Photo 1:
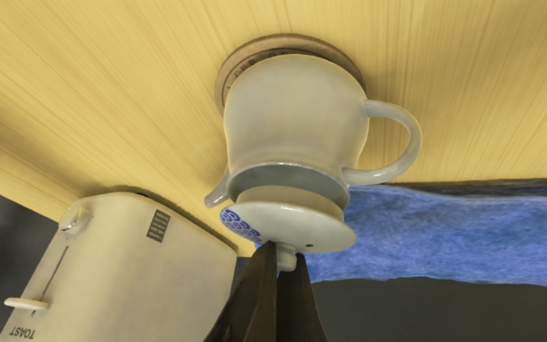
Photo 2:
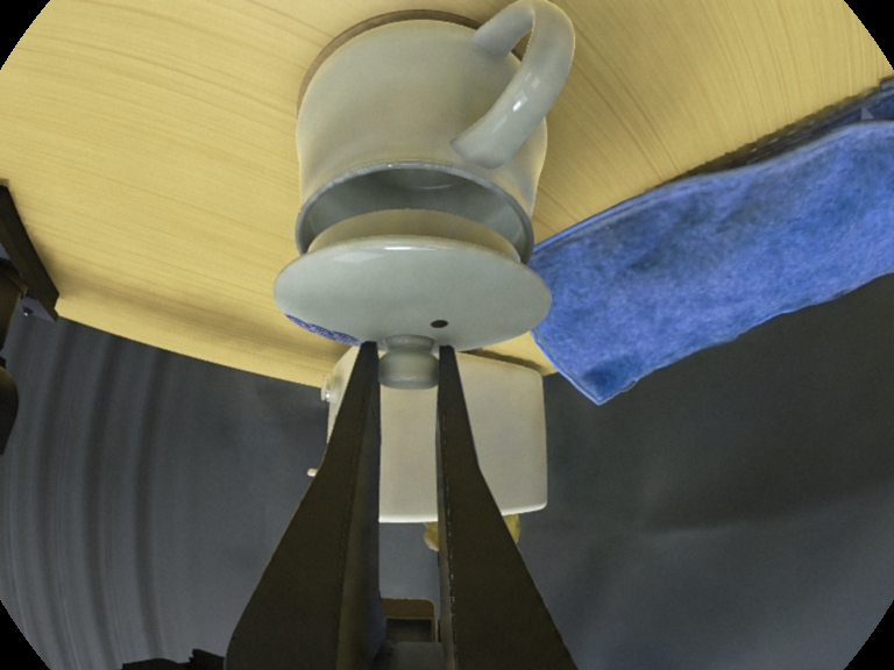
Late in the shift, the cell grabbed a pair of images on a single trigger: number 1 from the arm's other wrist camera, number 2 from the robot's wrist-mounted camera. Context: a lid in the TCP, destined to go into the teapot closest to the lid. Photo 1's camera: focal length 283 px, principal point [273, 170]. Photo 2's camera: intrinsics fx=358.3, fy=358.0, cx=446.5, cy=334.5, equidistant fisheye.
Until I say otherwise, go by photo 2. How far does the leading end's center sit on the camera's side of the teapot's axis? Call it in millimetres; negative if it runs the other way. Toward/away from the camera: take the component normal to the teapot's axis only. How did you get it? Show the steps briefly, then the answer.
Photo 2: leading end at [413, 270], teapot at [413, 255]
Photo 1: leading end at [289, 209], teapot at [286, 198]
Let g be the gap along the axis, d the offset away from photo 2's camera, and s the offset to the right in photo 2
s ≈ 0.2 mm
In photo 2 it looks 3.8 mm out along the axis: 0.81 g + 0.58 d = 3.8
In photo 1 it looks 2.0 mm across the axis (right is positive): -0.63 d + 0.78 s = 2.0
Solving: g = 6.8 mm, d = -2.9 mm
Answer: 2.9

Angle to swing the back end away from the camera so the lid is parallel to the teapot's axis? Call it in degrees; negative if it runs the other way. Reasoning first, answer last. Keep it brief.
If it were straight, the lid would be seen about 57° from end-on
It's seen about 62° from end-on
Its back end leans 62 - 57 = 5° further from the camera, so its leading end points nearer to the camera
Answer: -5

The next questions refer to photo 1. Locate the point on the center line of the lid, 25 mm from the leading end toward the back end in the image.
[280, 261]

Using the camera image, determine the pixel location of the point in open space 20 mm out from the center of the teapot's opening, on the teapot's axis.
[282, 236]

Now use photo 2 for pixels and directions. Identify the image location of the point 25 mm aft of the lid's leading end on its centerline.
[409, 372]

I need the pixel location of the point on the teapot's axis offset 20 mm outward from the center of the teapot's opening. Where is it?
[409, 325]

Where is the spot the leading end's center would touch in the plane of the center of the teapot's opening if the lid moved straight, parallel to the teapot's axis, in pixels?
[414, 248]

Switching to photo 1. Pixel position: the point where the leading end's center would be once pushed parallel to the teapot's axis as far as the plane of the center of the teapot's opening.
[290, 197]

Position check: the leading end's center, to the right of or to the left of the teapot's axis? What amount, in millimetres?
right, 2.0 mm

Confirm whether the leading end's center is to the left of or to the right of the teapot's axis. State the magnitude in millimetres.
right, 2.0 mm

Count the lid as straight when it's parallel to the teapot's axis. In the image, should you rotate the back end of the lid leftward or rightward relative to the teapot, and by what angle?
Rightward, 3°

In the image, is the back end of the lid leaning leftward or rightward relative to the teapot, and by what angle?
Leftward, 3°
